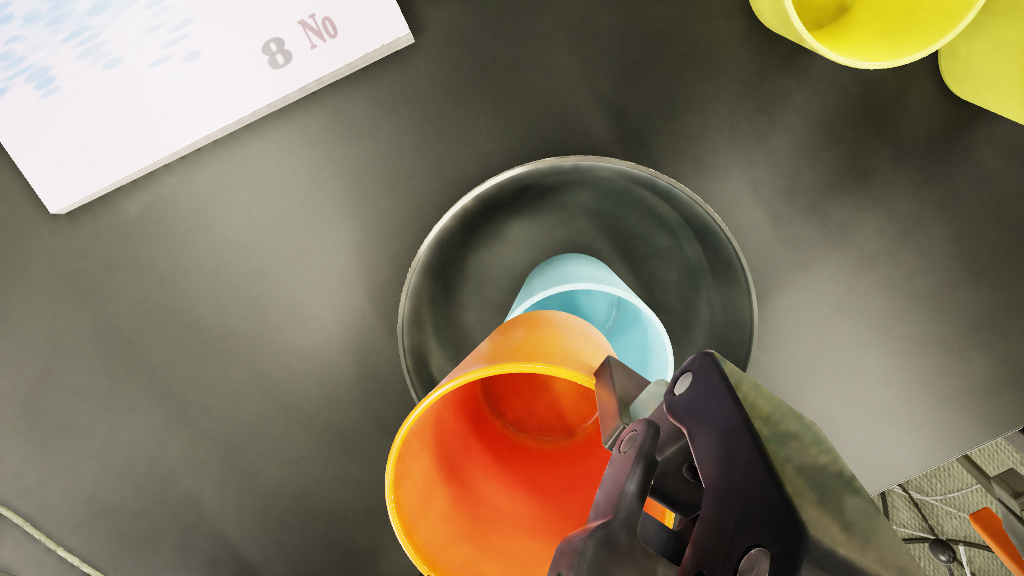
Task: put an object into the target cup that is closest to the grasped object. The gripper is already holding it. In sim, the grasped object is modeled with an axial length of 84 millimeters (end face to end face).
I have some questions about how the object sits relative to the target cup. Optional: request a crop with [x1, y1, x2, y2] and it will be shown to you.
[210, 40, 690, 520]
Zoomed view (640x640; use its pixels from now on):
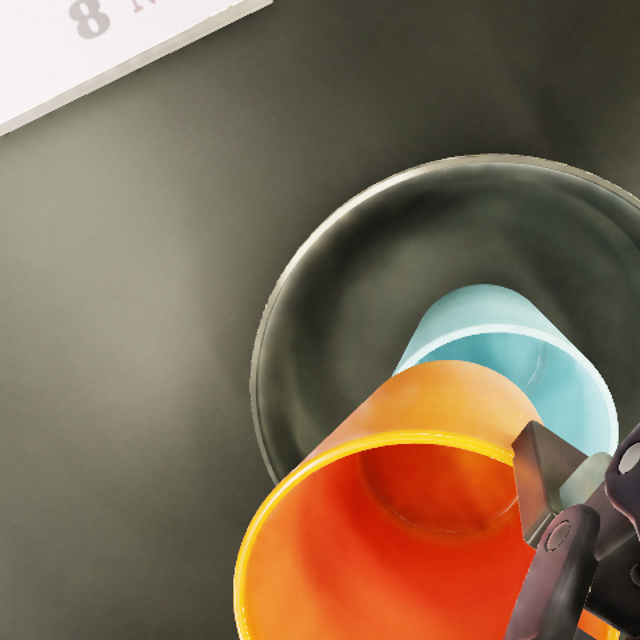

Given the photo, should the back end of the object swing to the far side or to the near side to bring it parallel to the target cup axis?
Far side

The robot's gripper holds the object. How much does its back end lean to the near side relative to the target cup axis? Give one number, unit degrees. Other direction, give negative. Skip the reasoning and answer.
+4.2

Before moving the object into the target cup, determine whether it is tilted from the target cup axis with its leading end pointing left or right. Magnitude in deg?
Right, 4.5 degrees

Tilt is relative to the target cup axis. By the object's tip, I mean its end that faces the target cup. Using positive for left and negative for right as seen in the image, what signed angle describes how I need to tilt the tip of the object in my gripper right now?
4.5°

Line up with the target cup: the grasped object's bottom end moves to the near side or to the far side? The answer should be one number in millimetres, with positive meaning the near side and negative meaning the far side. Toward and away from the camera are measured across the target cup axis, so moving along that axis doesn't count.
-13.3

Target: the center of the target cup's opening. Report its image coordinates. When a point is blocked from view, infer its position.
(495, 439)

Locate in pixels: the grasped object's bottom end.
(449, 449)

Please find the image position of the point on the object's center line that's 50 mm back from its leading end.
(435, 533)

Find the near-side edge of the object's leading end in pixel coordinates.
(440, 358)

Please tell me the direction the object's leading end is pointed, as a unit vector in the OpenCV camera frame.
[0.11, -0.27, 0.96]

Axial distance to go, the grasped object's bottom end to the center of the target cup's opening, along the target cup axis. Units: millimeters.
30.4 mm

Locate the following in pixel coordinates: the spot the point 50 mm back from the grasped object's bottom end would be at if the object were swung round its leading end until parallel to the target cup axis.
(453, 546)

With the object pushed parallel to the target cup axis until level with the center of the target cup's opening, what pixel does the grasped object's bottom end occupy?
(447, 406)

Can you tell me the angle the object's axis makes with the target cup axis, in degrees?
6.2 degrees
